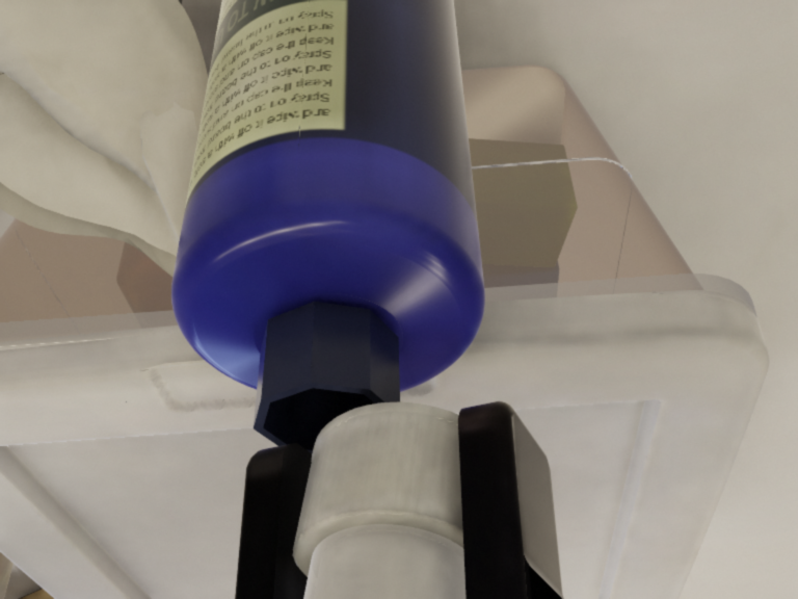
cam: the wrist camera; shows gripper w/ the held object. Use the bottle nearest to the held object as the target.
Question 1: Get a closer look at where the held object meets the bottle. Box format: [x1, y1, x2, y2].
[100, 119, 580, 599]
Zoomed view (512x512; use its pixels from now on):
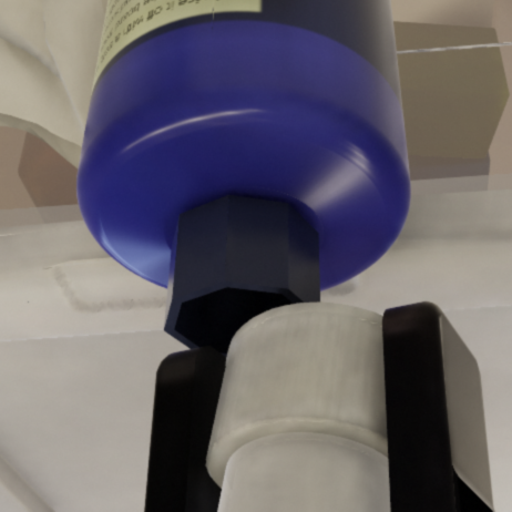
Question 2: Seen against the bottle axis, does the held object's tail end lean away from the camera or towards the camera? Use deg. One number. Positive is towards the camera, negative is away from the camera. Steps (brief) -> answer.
Leading end at (329, 368)
10 mm back along its center line: (321, 432)
If it were straight, that would be at (331, 438)
The difference has a component of 5.0 px towards the camera
At about 3.24 px/mm, that's 5.0 / 3.24 = 1.5 mm
Its tail end leans asin(1.5 / 10) = 9° that way, so its leading end points away from the camera
=> 9
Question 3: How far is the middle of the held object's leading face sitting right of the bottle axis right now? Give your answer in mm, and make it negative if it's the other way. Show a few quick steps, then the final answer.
Leading end at (329, 368), bottle at (241, 324)
Gap along the axis ≈ 7.1 mm
Pushed straight on, it lands at (327, 323)
Its miss has a component of 85.7 px right
Scale that way ≈ 7.16 px/mm
Offset = 85.7 / 7.16 = 12.0 mm
=> 12.0
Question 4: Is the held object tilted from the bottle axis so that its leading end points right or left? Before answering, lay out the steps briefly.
Leading end at (329, 368)
10 mm back along its center line: (321, 432)
If it were straight, that would be at (331, 438)
The difference has a component of 10.3 px left
At about 7.81 px/mm, that's 10.3 / 7.81 = 1.3 mm
Its tail end leans asin(1.3 / 10) = 7° that way, so its leading end points right
=> Right
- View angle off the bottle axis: 60 deg
